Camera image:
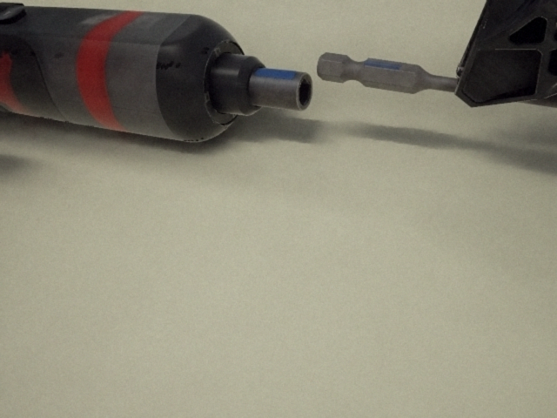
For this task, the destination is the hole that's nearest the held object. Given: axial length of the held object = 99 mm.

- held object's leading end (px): [320, 65]
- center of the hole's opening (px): [305, 91]
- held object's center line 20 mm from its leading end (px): [395, 76]
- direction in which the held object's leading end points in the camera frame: [-0.91, -0.22, 0.36]
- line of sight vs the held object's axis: 69.8°
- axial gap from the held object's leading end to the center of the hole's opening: 4.6 mm
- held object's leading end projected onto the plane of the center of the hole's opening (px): [304, 64]
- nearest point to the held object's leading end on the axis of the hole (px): [320, 93]

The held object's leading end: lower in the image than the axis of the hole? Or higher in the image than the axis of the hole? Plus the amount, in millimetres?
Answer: 7.1 mm higher

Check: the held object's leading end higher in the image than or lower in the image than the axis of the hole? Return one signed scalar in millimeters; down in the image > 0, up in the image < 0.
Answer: -7.1

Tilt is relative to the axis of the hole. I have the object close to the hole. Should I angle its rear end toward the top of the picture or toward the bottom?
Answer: Top

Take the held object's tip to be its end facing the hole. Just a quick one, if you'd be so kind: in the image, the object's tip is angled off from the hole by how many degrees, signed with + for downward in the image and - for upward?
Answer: -2.8°

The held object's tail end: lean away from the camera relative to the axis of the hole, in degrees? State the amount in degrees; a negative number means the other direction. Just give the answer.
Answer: 3.6
